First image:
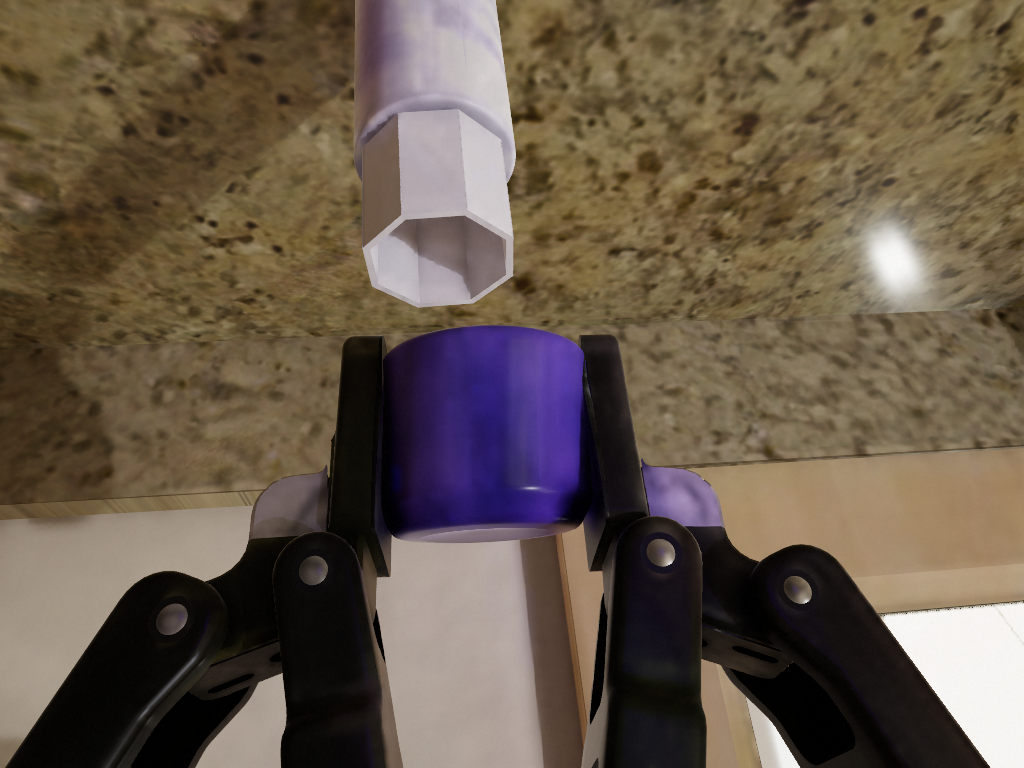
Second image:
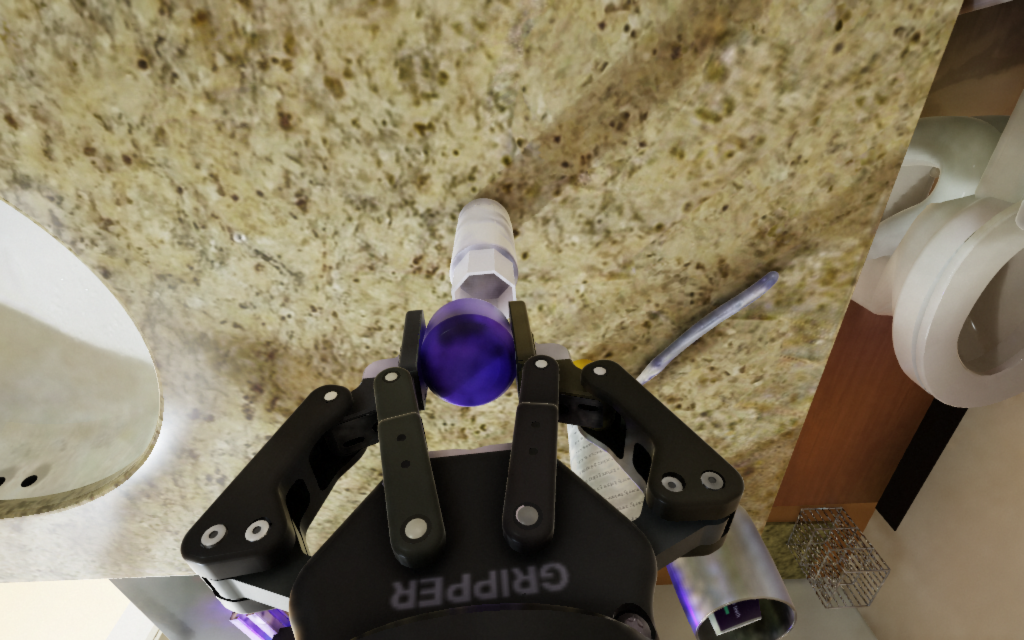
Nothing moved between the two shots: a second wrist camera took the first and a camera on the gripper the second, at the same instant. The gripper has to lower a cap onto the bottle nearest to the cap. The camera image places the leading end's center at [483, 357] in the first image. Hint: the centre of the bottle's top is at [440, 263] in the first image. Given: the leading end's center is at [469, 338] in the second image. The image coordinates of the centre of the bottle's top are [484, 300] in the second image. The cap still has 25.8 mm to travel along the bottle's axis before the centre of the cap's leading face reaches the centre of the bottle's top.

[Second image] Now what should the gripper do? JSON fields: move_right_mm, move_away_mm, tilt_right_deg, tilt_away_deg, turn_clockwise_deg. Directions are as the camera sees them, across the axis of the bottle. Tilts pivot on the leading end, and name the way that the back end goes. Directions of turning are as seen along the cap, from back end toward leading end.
{"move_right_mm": 6.0, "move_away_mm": -5.2, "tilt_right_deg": 0, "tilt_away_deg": 14, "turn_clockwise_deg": 0}
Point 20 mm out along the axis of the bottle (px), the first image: [446, 346]
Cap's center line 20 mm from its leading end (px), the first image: [488, 468]
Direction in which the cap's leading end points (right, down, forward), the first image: [-0.05, -0.96, 0.28]
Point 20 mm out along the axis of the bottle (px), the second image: [484, 321]
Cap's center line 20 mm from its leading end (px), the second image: [467, 355]
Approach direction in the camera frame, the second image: [-0.04, -0.49, 0.87]
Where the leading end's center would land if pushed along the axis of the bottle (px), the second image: [471, 309]
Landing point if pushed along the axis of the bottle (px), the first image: [473, 246]
